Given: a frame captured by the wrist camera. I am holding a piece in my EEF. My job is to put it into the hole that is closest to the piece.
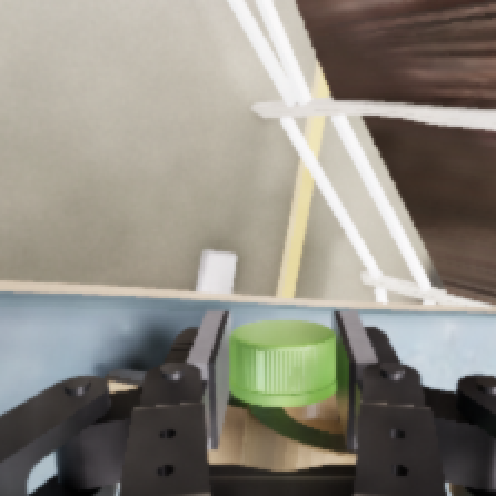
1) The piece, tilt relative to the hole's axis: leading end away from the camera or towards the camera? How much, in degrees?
away, 0.9°
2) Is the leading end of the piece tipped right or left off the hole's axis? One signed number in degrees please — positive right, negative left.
7.4
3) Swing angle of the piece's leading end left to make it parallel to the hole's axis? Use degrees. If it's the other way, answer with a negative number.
7.4
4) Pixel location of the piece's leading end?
(283, 386)
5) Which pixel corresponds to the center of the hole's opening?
(337, 410)
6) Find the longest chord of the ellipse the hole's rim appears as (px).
111 px
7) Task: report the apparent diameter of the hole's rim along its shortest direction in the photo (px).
42 px
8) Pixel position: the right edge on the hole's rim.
(392, 419)
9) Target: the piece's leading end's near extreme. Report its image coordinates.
(277, 407)
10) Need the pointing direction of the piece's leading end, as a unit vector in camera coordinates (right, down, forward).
[0.01, 0.99, 0.11]
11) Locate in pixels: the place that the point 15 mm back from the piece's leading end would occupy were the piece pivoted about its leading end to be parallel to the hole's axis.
(289, 334)
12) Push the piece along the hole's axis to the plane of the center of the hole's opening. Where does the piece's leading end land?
(281, 403)
